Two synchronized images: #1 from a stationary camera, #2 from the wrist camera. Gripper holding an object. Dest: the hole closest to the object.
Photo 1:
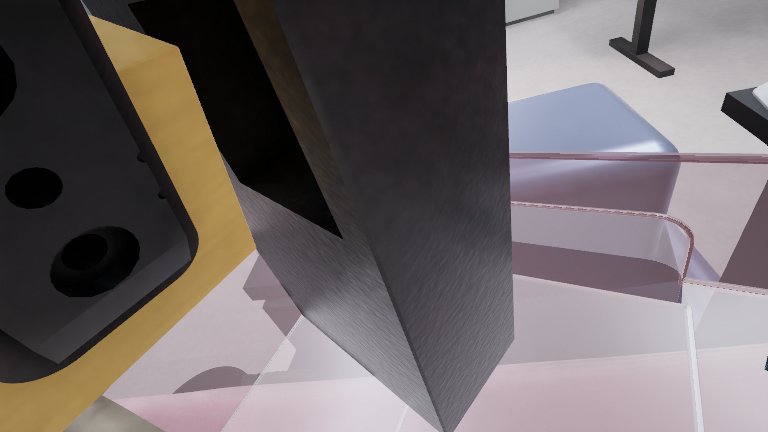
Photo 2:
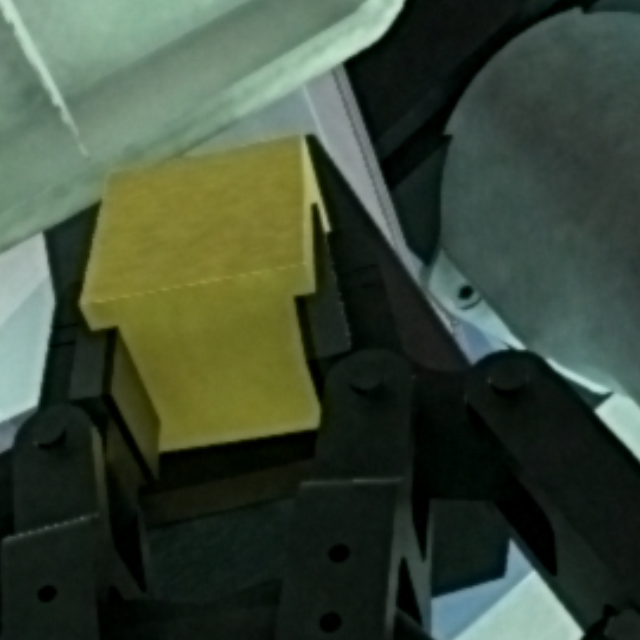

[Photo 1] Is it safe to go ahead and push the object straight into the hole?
No. Tilt the object's back end 12° away from the camera, pivoting on its leading end. Twist it 17° counterclockwise, as seen from its back end. Shift the object 4.8 mm down in the image and 5.7 mm towards the camera. Then guide it straight in.
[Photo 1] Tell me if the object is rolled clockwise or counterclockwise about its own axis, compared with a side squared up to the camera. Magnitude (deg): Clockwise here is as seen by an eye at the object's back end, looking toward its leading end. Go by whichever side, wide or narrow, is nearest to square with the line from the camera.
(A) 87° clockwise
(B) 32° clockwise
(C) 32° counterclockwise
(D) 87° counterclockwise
B
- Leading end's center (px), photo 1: (148,133)
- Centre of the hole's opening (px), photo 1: (235,122)
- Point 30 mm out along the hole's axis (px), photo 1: (36,238)
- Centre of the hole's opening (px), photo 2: (217,409)
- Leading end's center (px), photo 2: (252,365)
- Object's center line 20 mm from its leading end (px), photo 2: (222,283)
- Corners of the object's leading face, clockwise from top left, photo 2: (167,316), (345,284), (353,422), (151,454)
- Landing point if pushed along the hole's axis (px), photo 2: (257,410)
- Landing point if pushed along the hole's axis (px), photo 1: (208,100)
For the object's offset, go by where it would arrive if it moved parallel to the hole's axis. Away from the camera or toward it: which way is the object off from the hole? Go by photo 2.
toward
